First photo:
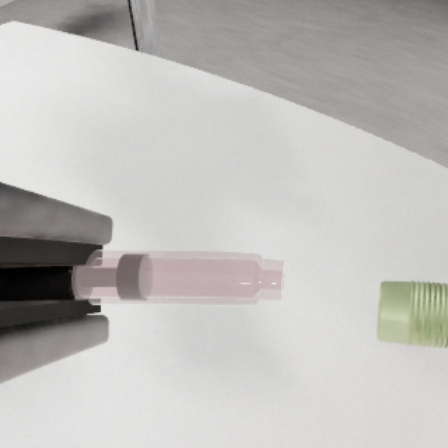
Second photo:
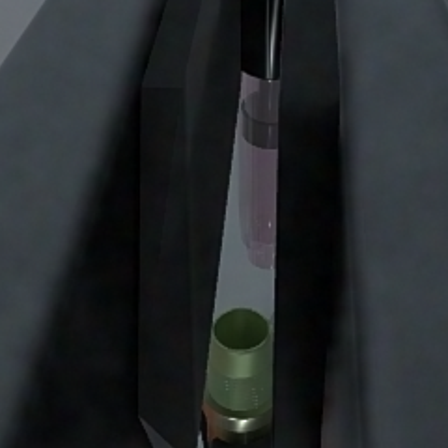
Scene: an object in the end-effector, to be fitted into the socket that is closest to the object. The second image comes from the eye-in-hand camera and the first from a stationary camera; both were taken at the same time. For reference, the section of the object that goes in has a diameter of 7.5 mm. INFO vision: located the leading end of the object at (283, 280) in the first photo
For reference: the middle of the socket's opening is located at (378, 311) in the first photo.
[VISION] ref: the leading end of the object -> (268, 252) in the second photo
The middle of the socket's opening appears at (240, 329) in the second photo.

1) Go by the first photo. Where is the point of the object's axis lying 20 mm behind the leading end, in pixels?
(143, 277)

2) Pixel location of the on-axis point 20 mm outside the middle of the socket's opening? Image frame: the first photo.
(235, 304)

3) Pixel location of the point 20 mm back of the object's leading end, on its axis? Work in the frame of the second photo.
(270, 128)

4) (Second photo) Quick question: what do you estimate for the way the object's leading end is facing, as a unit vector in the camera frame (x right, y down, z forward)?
[-0.02, 0.84, 0.54]

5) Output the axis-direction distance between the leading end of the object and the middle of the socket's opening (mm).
13

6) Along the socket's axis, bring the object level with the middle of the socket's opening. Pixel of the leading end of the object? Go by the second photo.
(267, 331)

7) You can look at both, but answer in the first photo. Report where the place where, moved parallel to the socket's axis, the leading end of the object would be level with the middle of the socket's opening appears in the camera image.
(380, 285)

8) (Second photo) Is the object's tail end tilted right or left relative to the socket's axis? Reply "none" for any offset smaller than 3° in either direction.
none

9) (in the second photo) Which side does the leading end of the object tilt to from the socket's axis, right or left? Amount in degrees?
0°

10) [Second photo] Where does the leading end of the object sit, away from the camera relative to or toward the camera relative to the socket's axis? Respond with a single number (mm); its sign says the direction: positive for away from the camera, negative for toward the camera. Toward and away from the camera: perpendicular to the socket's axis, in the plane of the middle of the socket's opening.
0

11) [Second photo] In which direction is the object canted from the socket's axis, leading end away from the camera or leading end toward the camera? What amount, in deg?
6° away

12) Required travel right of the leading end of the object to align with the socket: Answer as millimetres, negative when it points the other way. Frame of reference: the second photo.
-4

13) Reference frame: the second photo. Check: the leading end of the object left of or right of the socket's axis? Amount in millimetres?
4 mm right

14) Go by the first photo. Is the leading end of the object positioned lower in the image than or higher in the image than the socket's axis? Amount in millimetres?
4 mm higher

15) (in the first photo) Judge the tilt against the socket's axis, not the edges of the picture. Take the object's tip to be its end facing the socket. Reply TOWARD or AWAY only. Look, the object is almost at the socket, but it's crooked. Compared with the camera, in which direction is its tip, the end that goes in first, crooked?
AWAY

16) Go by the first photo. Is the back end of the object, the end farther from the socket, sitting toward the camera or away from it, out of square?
Toward the camera
